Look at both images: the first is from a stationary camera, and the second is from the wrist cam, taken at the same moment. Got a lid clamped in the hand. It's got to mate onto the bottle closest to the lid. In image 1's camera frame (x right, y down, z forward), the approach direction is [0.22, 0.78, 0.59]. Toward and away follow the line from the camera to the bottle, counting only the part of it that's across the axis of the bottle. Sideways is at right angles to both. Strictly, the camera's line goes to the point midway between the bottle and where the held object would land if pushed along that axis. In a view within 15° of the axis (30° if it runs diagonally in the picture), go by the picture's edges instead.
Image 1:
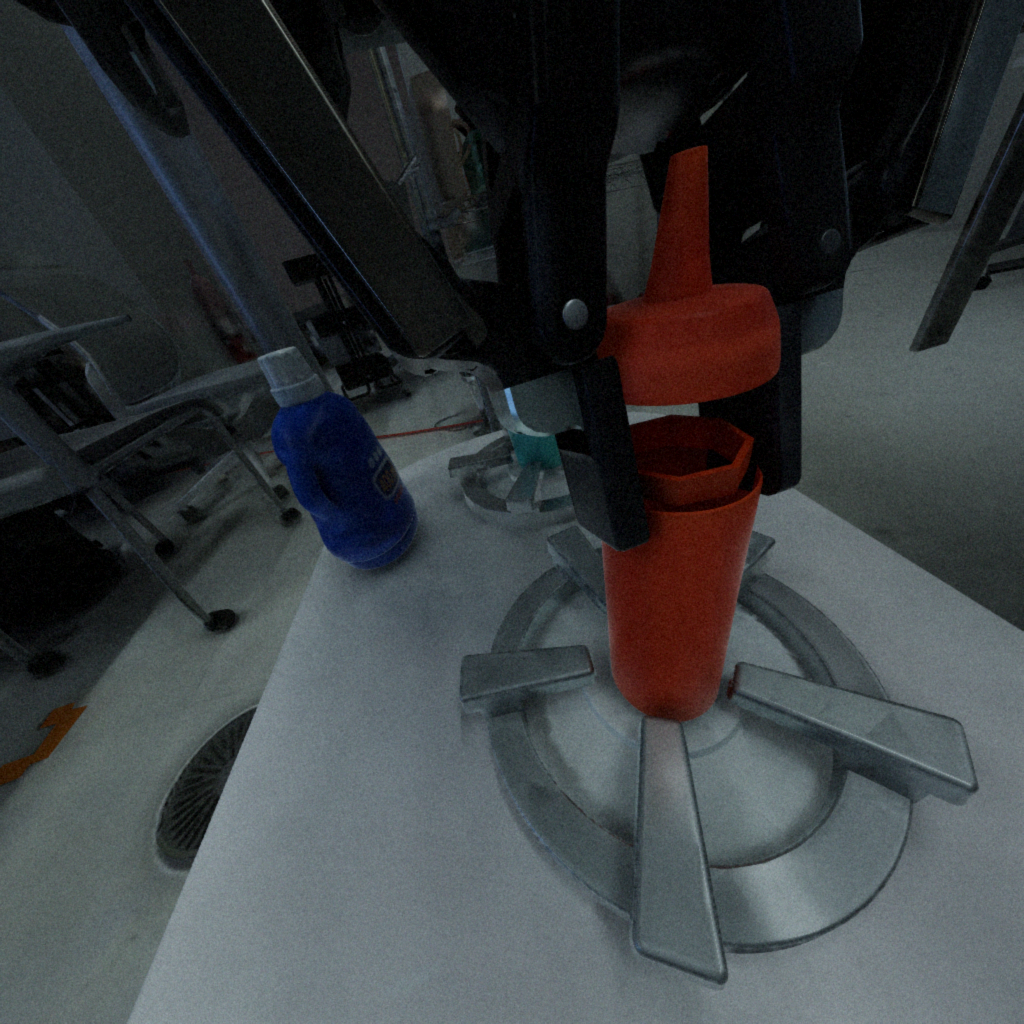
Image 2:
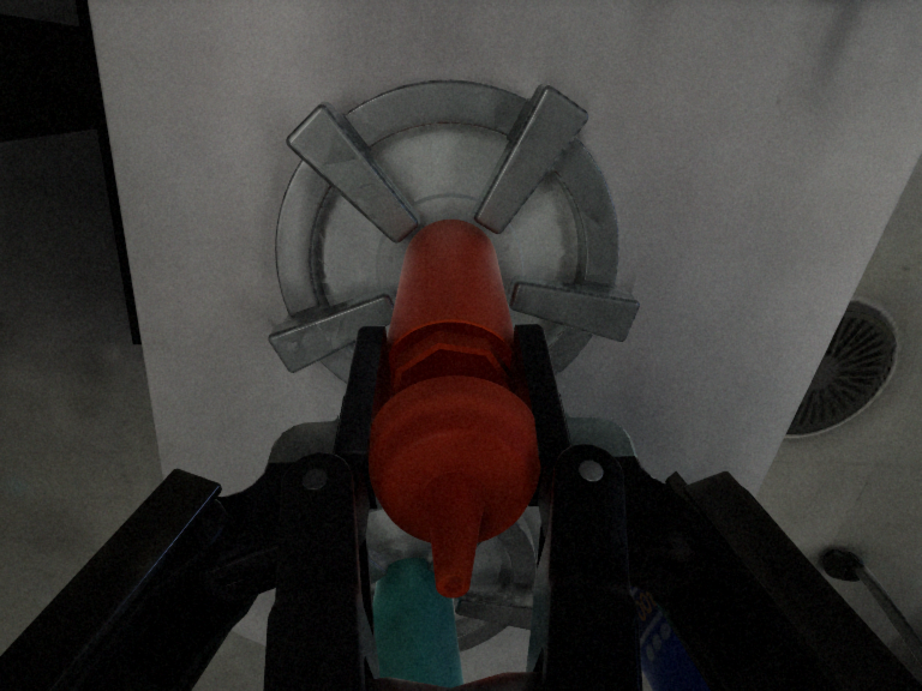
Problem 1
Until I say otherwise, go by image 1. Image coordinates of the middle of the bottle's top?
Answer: (675, 443)
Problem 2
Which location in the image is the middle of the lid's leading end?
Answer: (670, 373)
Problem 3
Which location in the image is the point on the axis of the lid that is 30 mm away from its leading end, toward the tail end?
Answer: (683, 172)
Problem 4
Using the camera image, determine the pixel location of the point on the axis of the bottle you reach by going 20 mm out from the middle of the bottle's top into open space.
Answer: (681, 347)
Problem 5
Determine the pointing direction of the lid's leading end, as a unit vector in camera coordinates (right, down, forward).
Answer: [0.20, 0.78, 0.59]
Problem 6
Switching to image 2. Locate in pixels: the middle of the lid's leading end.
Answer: (454, 449)
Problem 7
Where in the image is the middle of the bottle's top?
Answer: (451, 399)
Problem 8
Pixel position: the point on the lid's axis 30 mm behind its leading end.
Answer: (460, 570)
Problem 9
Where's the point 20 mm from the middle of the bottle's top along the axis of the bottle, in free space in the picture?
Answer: (456, 455)
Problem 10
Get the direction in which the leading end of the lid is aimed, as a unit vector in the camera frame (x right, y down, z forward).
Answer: [-0.04, -0.44, 0.90]
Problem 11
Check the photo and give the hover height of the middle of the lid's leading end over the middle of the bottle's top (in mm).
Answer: 14.6 mm
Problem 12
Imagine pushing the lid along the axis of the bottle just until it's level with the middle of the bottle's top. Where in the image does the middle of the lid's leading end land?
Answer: (451, 409)
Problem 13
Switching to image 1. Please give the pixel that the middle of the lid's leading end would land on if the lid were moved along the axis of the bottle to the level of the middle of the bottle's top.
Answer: (667, 438)
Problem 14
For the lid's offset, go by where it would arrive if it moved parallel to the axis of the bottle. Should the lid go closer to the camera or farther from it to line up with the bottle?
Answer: Closer
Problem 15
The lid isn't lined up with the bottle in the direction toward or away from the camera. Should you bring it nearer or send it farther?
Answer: Nearer
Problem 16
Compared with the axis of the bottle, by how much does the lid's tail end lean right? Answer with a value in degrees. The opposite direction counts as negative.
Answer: 1
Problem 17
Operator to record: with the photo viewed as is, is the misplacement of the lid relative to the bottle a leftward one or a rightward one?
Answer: Leftward
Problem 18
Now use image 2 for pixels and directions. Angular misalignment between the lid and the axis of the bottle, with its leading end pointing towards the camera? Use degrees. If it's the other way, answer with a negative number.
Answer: 0
